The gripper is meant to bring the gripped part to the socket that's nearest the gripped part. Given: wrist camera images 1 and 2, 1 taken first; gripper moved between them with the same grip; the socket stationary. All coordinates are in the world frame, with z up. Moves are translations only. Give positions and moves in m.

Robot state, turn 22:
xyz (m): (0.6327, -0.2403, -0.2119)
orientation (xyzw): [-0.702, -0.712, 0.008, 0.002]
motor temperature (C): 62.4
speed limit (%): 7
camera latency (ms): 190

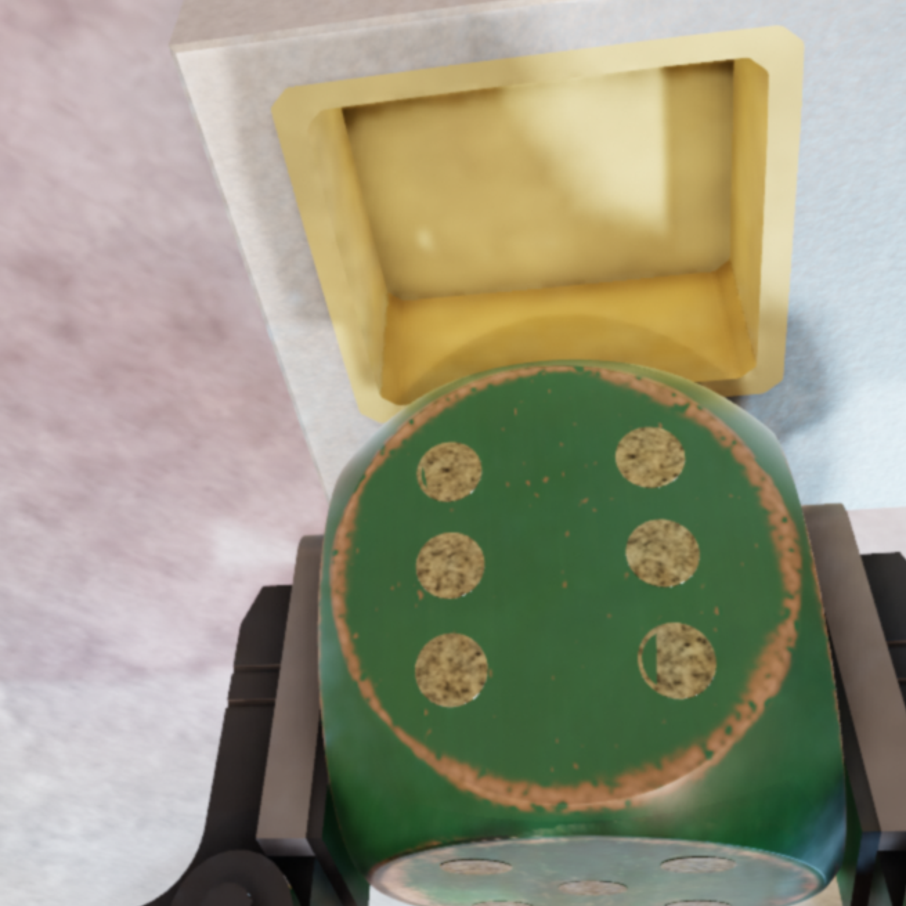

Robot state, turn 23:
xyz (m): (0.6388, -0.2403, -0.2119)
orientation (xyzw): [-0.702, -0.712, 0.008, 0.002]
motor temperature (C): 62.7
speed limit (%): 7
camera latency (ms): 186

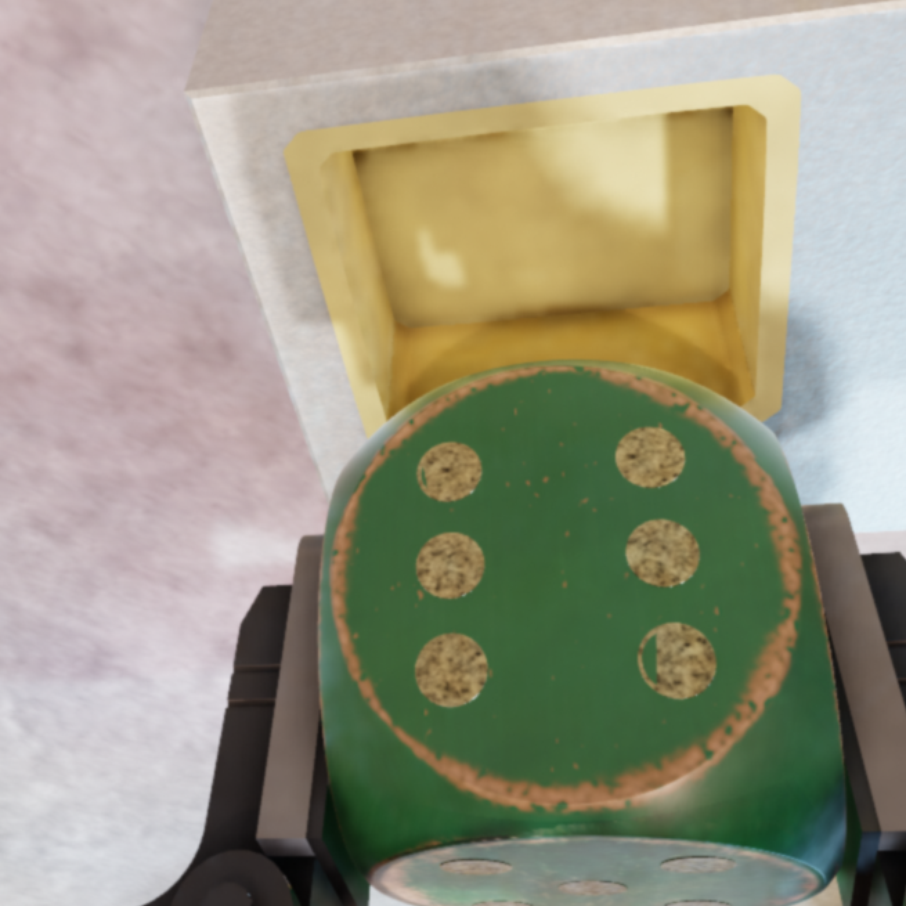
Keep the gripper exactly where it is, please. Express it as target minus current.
(0.0000, 0.0000, 0.0000)
